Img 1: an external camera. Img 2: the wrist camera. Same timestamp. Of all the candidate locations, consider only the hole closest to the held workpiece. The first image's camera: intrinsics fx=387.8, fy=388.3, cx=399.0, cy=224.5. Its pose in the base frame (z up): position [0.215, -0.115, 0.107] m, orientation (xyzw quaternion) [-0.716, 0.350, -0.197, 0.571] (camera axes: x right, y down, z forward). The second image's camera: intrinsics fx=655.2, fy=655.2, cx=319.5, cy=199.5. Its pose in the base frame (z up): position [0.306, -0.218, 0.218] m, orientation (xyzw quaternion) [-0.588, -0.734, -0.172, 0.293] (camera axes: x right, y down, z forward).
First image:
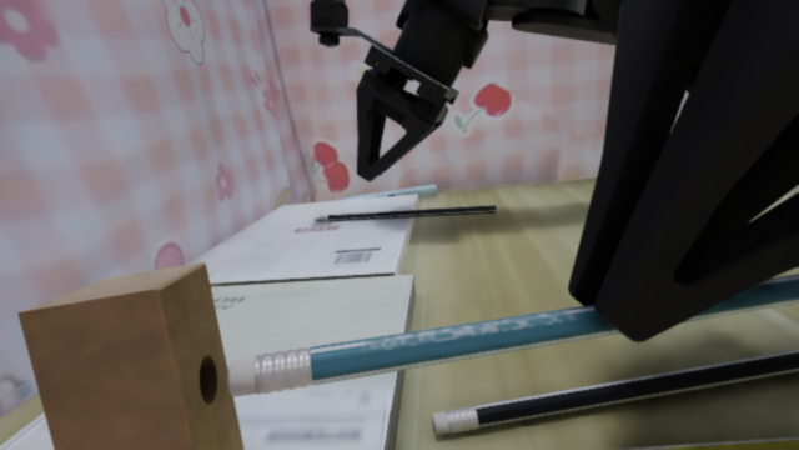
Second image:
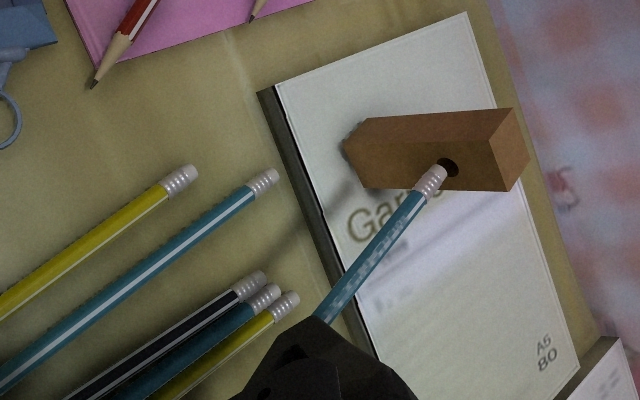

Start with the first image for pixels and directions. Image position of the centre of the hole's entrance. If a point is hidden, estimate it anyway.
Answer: [208, 379]

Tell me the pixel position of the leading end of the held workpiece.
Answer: [230, 379]

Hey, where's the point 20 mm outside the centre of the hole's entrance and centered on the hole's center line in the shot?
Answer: [313, 358]

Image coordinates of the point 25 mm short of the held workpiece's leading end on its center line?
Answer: [361, 358]

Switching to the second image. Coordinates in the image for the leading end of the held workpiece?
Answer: [440, 170]

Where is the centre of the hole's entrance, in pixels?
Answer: [447, 167]

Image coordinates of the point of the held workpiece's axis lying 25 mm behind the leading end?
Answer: [403, 216]

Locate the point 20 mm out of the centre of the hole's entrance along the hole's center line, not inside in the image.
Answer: [421, 201]

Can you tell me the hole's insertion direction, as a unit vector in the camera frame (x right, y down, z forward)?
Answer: [0.57, -0.62, 0.54]

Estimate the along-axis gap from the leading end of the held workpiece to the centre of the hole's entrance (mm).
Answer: 4.6

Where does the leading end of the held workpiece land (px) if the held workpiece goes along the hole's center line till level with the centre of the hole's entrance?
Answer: [445, 162]

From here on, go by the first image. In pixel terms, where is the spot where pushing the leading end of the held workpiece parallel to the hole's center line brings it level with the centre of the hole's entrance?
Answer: [205, 384]

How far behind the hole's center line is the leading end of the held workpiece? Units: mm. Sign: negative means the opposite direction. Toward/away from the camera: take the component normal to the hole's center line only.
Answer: -2.0

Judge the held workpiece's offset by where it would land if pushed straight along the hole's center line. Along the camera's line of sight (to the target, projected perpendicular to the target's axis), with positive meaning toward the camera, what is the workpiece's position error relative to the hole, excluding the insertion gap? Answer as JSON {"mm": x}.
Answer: {"mm": 2.0}

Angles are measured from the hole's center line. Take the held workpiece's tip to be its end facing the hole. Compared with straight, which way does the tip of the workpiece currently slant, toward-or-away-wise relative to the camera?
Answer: Toward the camera

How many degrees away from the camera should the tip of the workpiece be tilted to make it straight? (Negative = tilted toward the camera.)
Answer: 4°

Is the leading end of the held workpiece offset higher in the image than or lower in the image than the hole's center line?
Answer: lower

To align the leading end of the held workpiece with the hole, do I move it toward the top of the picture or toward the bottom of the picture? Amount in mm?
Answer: 0.7 mm up
